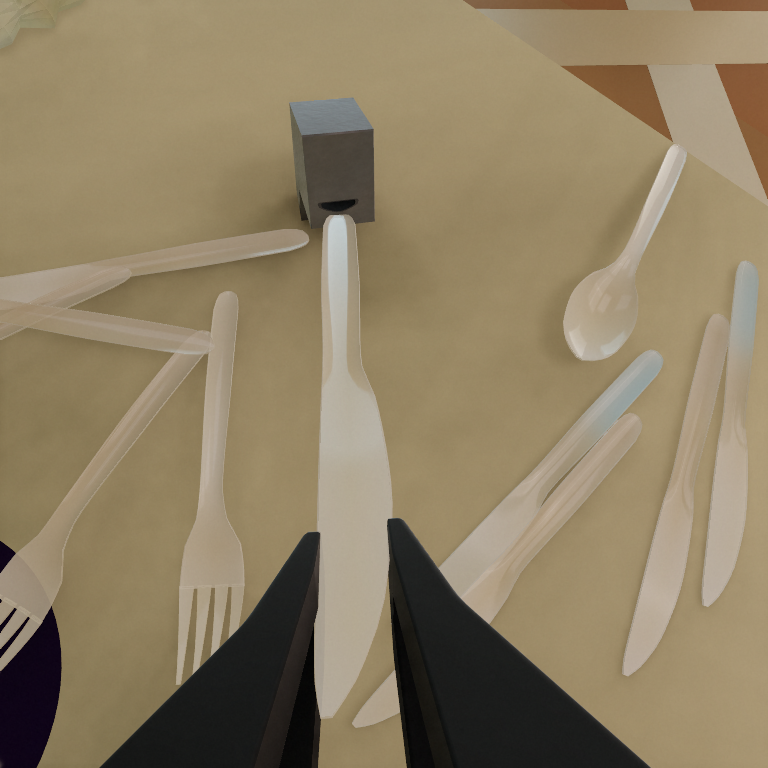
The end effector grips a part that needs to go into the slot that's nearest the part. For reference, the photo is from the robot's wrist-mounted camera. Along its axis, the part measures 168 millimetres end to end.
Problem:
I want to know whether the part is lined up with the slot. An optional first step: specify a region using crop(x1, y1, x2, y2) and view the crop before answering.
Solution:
crop(290, 190, 400, 300)
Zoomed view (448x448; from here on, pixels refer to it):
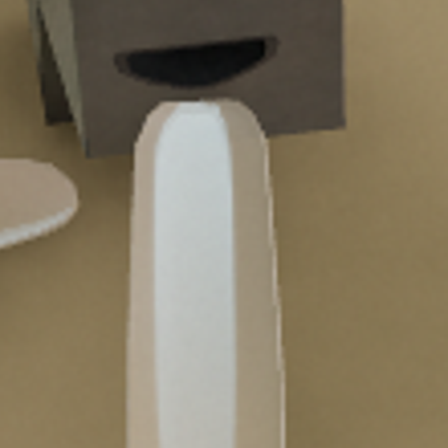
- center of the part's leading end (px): (200, 103)
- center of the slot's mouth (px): (197, 66)
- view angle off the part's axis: 27°
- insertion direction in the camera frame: [-0.24, -0.67, 0.70]
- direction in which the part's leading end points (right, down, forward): [-0.08, -0.69, 0.72]
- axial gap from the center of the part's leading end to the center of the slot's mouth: 1 mm
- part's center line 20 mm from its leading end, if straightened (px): (242, 208)
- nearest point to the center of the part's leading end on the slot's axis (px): (200, 71)
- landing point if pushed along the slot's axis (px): (198, 97)
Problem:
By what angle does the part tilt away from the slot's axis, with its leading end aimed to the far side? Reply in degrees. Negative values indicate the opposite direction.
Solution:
3
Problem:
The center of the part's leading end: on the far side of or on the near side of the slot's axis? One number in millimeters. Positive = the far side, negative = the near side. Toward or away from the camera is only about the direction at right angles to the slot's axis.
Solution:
3
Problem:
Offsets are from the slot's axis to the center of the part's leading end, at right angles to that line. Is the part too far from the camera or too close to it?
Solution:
Too far from the camera, by 3 mm.
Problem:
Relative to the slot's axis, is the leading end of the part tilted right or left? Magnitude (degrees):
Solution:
9° right
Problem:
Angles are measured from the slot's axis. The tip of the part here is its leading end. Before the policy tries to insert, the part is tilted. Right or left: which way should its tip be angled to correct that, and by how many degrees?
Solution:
Left, 9 degrees
